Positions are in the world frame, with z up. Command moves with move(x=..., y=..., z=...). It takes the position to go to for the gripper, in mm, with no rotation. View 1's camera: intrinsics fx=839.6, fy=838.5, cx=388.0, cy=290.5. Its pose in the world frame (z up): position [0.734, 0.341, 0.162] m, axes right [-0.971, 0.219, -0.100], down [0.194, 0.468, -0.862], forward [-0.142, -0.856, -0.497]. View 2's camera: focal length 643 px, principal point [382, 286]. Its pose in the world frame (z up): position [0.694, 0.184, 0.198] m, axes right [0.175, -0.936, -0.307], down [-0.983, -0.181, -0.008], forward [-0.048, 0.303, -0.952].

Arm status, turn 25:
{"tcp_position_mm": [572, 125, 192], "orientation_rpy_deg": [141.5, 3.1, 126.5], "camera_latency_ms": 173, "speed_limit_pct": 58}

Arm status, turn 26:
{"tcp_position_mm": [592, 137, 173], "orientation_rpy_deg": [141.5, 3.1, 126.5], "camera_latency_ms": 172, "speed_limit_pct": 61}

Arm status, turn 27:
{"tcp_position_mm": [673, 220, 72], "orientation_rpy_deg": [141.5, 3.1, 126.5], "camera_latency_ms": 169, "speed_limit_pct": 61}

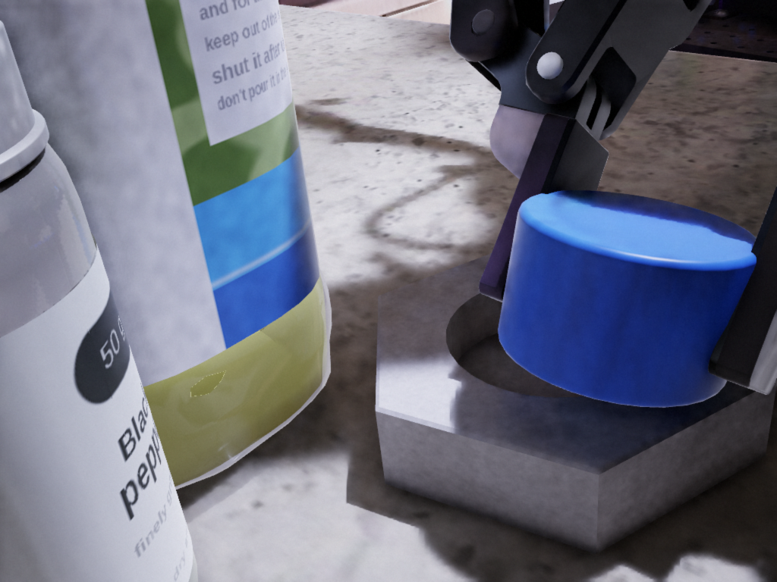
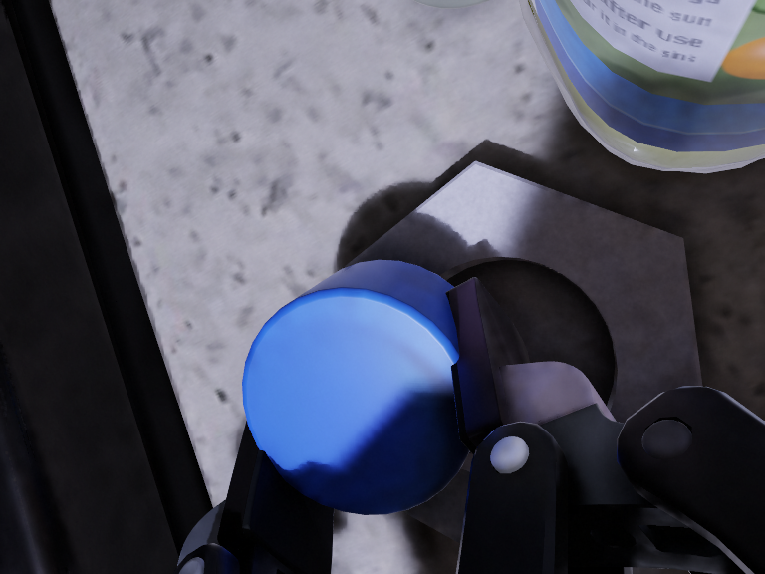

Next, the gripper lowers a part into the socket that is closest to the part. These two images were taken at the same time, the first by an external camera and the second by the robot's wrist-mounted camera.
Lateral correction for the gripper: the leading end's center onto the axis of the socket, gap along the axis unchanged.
move(x=675, y=198, z=72)

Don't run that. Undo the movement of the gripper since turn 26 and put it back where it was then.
move(x=592, y=137, z=173)

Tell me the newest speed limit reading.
61%
